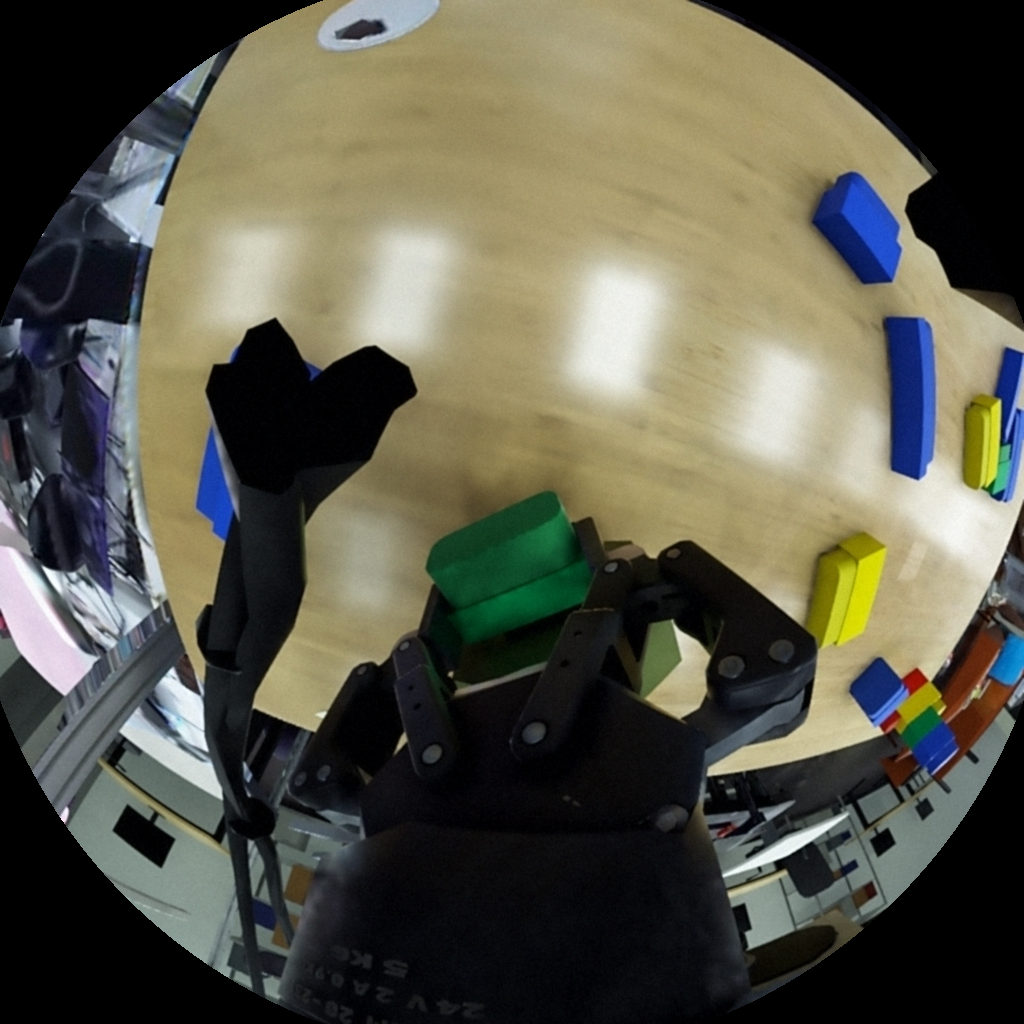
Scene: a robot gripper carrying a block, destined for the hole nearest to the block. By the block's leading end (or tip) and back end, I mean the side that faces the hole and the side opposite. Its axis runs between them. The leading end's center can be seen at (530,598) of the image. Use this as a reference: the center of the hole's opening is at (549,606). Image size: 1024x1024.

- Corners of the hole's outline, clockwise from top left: (488,608), (607,562), (623,601), (484,652)
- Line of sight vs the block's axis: 53.3 deg
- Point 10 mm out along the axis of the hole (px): (540,590)
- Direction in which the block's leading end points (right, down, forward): [0.44, 0.80, 0.40]
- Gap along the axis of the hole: 8.7 mm
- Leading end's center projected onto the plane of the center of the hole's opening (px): (538,612)
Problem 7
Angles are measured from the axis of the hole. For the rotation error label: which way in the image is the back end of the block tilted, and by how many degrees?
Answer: Left, 1.7°
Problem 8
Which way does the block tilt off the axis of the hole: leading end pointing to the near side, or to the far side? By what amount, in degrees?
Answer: Far side, 3.9 deg
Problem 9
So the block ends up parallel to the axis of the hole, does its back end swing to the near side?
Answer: No
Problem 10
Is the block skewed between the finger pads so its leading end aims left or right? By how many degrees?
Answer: Left, 0.1 deg
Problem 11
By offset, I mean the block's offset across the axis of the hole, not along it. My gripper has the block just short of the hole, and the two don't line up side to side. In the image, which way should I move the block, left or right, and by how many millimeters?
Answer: Right, 5.6 mm
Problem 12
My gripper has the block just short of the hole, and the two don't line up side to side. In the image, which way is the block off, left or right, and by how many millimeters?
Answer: Left, 5.6 mm
